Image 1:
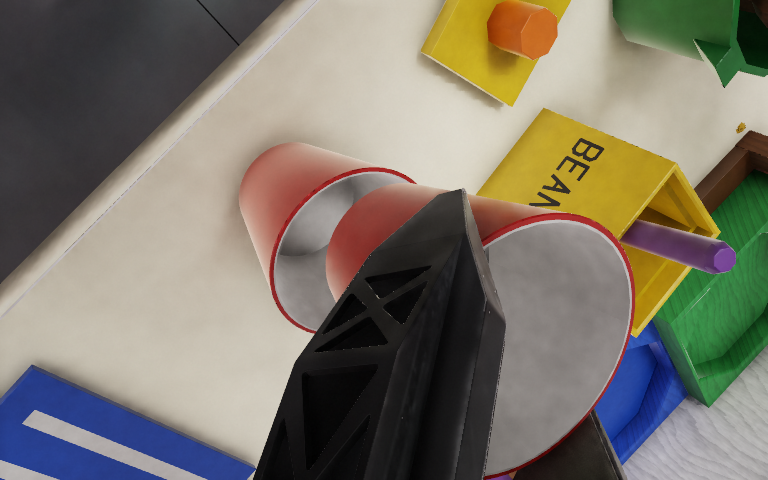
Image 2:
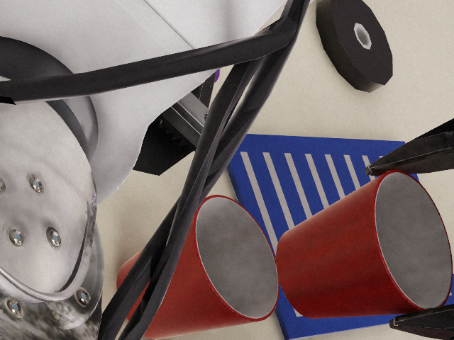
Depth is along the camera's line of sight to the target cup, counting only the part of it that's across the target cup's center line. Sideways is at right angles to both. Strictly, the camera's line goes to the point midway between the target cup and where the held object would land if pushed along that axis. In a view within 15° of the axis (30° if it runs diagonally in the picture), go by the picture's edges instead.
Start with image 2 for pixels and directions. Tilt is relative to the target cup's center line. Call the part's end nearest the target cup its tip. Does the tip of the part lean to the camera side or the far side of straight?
It leans to the far side, by 2°.
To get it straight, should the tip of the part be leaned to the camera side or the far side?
Lean it 2° to the camera side.
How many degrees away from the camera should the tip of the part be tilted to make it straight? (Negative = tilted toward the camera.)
-2°
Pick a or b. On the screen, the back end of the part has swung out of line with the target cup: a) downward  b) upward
a
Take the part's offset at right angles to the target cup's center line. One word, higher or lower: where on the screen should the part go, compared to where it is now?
higher
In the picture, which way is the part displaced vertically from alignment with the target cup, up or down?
Down
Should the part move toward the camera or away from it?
away
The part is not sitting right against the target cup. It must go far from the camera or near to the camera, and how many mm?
Far from the camera, by 9.6 mm.
